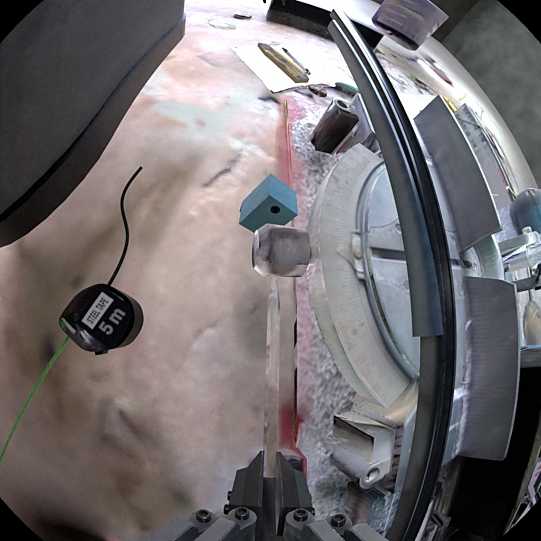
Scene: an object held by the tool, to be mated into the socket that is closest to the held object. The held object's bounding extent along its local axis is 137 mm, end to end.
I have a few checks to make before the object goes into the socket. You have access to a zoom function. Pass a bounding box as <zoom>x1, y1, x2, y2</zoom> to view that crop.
<zoom>180, 170, 340, 330</zoom>
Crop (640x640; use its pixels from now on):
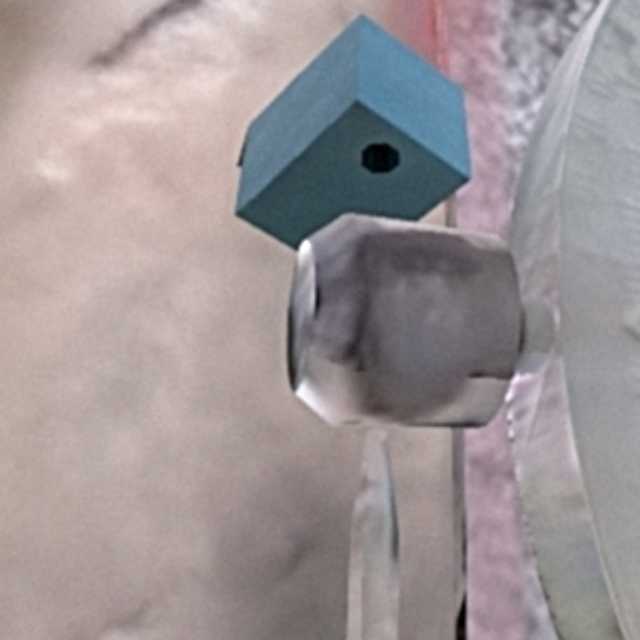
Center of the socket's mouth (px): (379, 158)
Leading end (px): (377, 433)
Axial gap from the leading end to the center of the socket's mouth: 71.7 mm
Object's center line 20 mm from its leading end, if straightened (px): (376, 527)
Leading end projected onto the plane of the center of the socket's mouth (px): (379, 179)
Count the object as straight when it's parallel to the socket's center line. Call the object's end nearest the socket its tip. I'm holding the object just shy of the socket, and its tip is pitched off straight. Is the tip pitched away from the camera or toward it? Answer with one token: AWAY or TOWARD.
TOWARD
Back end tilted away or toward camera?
away
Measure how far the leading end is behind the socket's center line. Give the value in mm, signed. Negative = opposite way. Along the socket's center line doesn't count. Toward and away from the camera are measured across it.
6.5
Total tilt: 3°
